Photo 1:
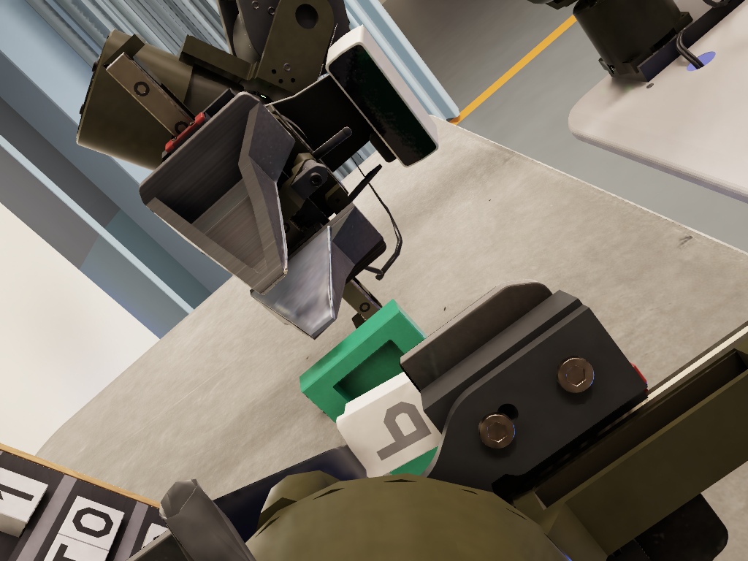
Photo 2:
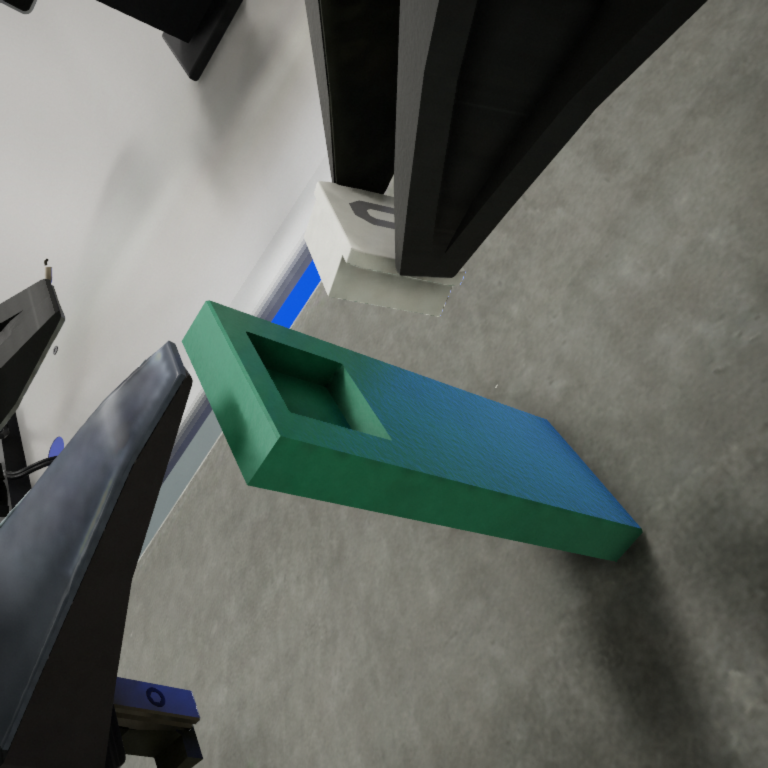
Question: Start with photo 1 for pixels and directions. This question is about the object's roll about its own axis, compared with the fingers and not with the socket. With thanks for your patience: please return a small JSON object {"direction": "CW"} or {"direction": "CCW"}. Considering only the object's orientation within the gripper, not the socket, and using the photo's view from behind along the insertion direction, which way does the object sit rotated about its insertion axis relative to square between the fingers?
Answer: {"direction": "CW"}
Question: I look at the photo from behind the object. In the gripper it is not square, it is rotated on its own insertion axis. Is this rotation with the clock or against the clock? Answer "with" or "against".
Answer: with
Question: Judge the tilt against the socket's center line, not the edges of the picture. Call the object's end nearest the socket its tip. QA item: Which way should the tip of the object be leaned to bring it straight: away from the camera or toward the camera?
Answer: The tip should be leaned 15° toward the camera.
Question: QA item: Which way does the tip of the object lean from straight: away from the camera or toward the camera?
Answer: The tip leans 15° away from the camera.
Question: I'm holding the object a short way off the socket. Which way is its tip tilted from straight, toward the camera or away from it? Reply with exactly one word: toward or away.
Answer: away
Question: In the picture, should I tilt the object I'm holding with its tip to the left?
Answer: Yes
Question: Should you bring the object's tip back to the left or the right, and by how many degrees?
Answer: The left, 5°
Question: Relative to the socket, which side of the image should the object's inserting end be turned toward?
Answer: Left
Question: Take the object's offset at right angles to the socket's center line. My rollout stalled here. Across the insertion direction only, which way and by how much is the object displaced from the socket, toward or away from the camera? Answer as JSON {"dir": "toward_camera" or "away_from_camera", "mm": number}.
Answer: {"dir": "toward_camera", "mm": 3.6}
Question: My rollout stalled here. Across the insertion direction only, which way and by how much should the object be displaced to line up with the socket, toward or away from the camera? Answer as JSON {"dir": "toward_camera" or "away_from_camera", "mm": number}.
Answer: {"dir": "away_from_camera", "mm": 3.6}
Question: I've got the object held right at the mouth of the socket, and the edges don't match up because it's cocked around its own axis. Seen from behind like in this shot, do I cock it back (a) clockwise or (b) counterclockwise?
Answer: b
